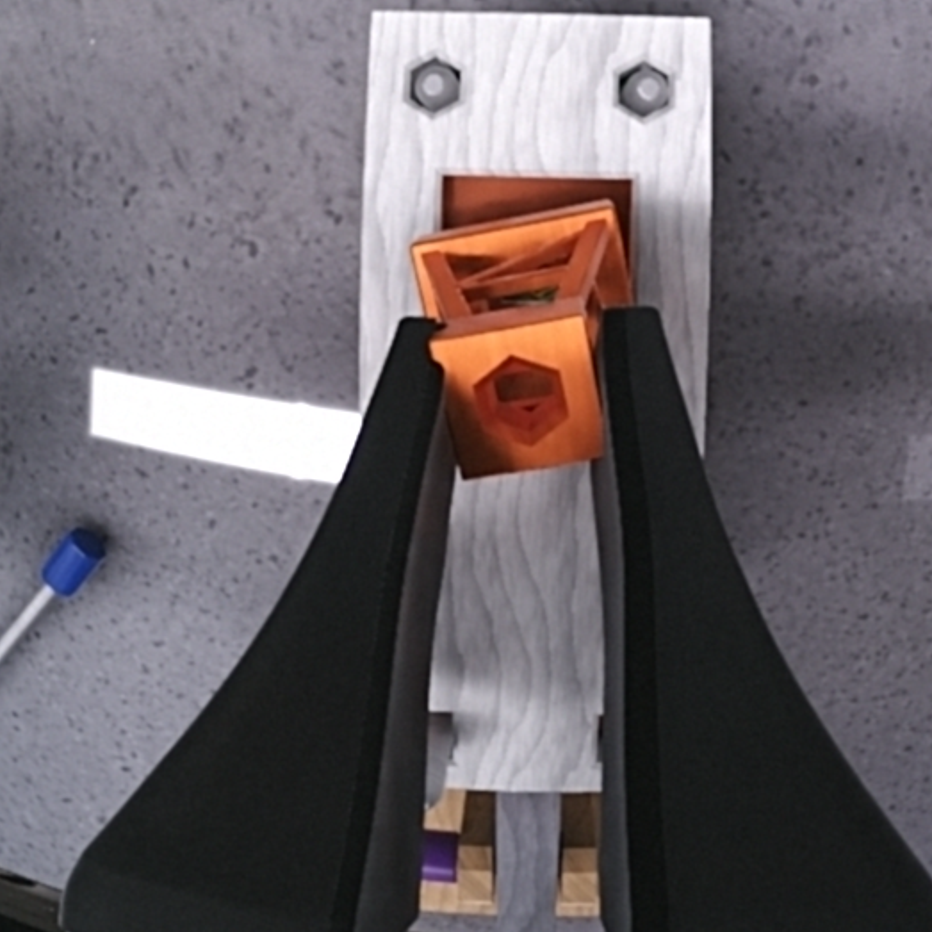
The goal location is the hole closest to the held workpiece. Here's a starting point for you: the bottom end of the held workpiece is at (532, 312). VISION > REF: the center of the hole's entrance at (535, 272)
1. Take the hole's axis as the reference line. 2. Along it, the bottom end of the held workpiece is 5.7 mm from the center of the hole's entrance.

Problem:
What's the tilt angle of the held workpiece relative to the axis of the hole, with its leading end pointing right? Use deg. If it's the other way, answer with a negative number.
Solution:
1
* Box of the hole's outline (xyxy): [433, 170, 637, 372]
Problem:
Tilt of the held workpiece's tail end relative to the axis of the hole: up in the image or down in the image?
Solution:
Down
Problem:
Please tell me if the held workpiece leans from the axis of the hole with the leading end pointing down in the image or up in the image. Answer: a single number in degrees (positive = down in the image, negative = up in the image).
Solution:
-8
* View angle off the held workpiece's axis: 14°
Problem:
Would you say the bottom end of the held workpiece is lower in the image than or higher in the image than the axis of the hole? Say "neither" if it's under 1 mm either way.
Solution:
Lower
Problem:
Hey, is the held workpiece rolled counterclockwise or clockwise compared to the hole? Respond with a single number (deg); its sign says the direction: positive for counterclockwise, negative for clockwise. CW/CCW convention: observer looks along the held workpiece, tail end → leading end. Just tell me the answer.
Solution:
12
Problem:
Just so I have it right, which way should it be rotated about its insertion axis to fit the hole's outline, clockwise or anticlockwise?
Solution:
Clockwise
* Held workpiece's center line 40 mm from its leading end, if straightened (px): (529, 351)
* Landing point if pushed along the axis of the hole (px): (533, 308)
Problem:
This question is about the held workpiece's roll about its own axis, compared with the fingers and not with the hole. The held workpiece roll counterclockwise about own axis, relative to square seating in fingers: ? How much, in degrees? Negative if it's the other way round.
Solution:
12
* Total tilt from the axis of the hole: 8°
